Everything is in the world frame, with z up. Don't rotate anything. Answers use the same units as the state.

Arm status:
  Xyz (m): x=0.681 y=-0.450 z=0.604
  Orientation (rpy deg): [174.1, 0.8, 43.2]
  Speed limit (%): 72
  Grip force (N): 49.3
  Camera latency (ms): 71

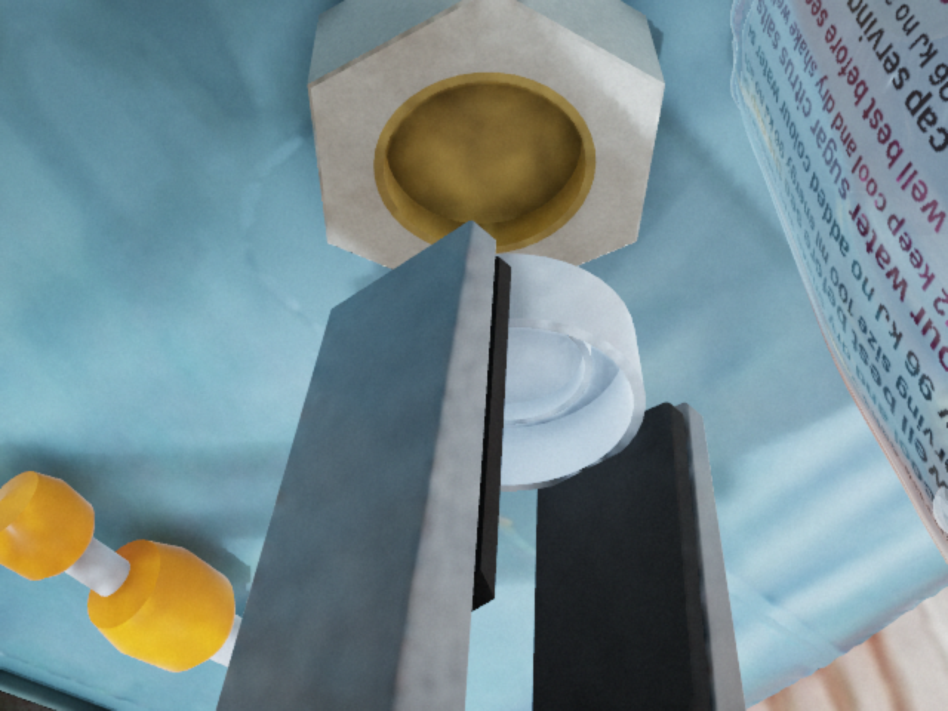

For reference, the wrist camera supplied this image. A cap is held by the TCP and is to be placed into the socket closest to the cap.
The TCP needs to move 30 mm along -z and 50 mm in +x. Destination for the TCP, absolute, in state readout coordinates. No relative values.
x=0.731 y=-0.450 z=0.574
